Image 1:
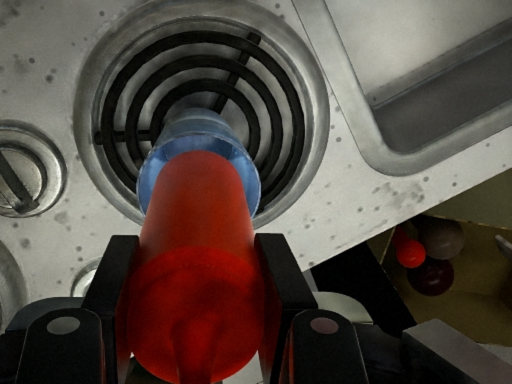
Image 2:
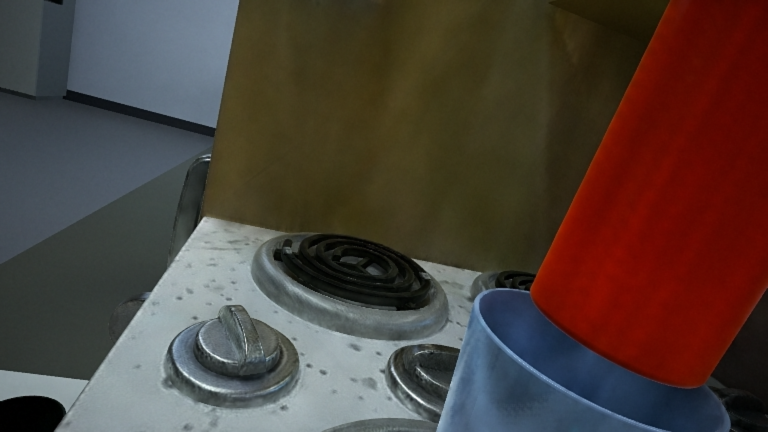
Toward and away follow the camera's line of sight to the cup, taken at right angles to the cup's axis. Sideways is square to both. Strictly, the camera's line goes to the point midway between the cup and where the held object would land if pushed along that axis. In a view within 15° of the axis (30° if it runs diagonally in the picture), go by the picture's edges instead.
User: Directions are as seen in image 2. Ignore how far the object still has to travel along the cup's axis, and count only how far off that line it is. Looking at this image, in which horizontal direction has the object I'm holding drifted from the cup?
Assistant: To the right.
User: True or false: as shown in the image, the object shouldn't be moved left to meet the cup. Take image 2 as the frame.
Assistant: False
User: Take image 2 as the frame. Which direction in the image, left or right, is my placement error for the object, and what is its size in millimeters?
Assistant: Right, 1.9 mm
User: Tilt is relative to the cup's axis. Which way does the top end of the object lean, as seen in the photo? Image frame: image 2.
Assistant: Right
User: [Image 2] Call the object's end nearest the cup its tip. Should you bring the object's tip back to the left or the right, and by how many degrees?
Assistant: The right, 4°
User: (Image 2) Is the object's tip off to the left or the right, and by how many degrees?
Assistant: The left, 4°
